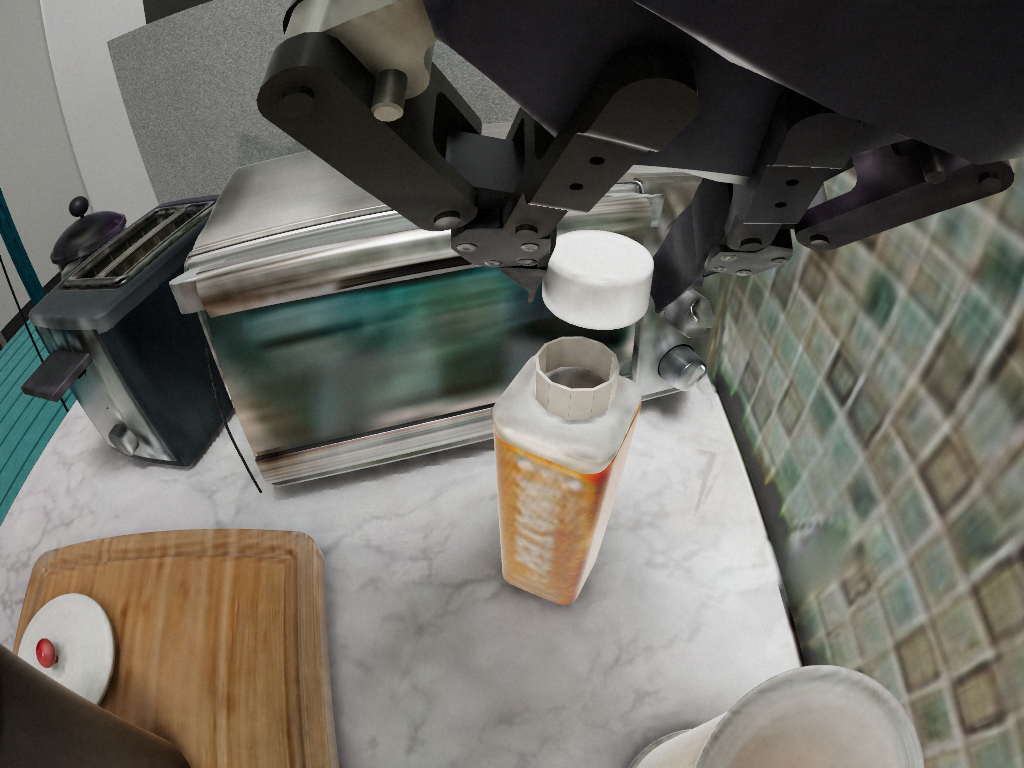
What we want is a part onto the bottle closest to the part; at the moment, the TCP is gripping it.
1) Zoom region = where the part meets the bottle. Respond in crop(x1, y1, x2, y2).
crop(490, 200, 710, 420)
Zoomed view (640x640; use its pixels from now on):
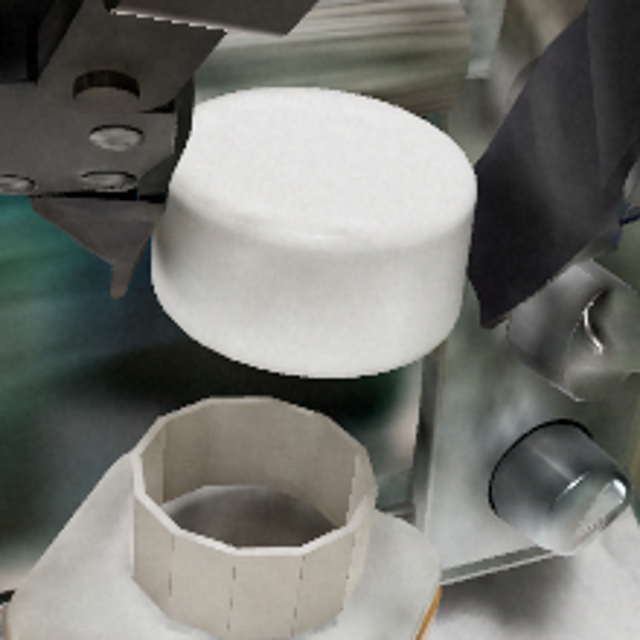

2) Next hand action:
Shift the part 4 mm to the left and 2 mm toward the viewer. Then guide it straight on.

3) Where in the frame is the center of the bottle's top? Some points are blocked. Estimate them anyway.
(254, 472)

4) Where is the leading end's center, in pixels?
(306, 288)

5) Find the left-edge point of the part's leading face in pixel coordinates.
(150, 270)

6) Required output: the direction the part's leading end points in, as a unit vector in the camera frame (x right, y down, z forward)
[0.00, 0.73, 0.69]

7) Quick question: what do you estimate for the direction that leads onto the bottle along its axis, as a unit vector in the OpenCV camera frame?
[0.00, 0.73, 0.68]

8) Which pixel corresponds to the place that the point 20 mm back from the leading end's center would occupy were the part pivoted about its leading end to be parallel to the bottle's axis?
(319, 158)

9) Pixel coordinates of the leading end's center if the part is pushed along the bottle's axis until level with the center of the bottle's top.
(285, 468)

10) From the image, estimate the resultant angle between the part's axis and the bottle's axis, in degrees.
1°
